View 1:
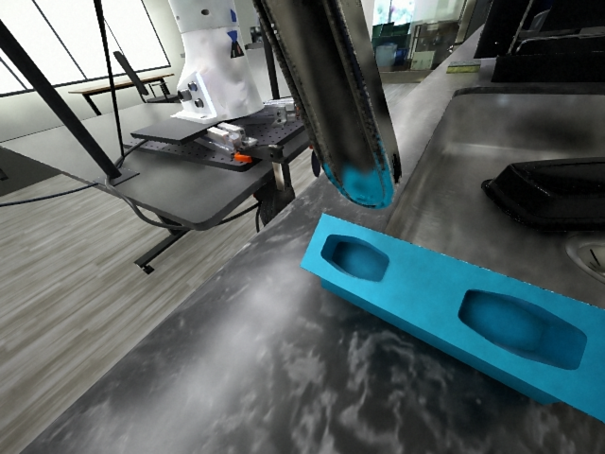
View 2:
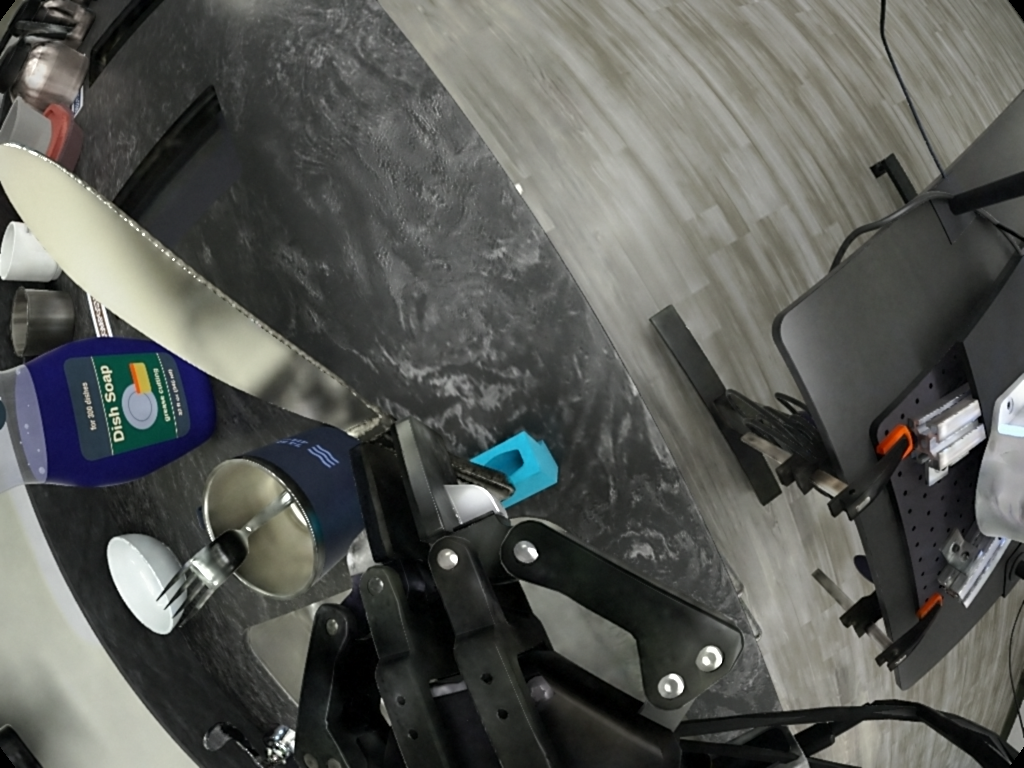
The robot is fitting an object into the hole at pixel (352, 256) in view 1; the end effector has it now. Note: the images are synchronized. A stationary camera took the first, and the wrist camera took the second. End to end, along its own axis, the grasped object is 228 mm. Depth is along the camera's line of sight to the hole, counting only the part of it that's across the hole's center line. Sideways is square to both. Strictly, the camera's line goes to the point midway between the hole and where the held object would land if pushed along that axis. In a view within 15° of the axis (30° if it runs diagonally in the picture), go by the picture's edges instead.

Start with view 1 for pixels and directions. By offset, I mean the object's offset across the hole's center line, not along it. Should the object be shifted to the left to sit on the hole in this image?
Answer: Yes
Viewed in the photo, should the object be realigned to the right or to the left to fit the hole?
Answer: Left
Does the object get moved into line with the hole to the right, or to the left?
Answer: left
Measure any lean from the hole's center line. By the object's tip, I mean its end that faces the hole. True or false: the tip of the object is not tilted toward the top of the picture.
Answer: True
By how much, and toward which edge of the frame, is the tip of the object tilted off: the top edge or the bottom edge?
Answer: 4° toward the bottom edge
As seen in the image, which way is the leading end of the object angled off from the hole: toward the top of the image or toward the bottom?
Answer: bottom
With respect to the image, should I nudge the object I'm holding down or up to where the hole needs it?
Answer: down
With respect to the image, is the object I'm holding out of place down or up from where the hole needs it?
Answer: up
